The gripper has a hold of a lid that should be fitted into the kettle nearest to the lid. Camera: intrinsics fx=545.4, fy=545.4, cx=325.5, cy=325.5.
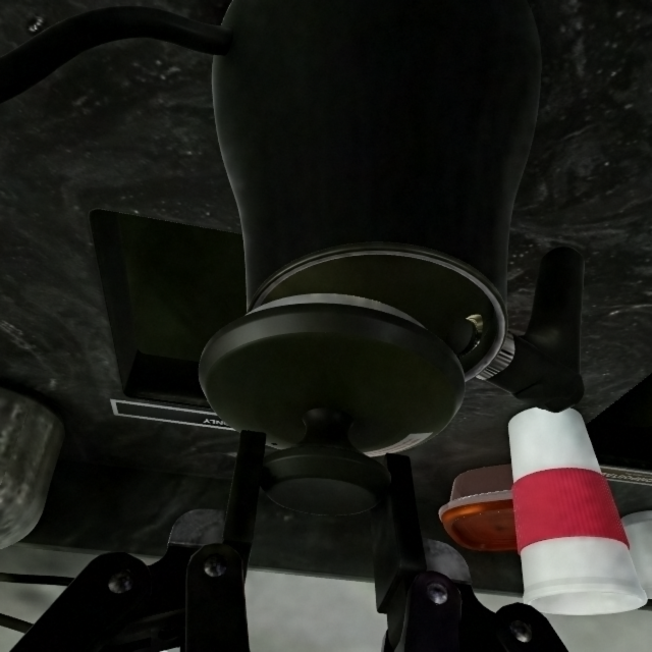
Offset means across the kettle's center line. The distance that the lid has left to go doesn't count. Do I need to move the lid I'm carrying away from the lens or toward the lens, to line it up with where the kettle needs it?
I need to move it toward the lens.
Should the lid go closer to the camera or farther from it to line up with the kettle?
Closer
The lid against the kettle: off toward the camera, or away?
away
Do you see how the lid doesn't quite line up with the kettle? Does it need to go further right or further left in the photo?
It needs to go further right.
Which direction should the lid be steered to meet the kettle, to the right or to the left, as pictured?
It should be steered to the right.
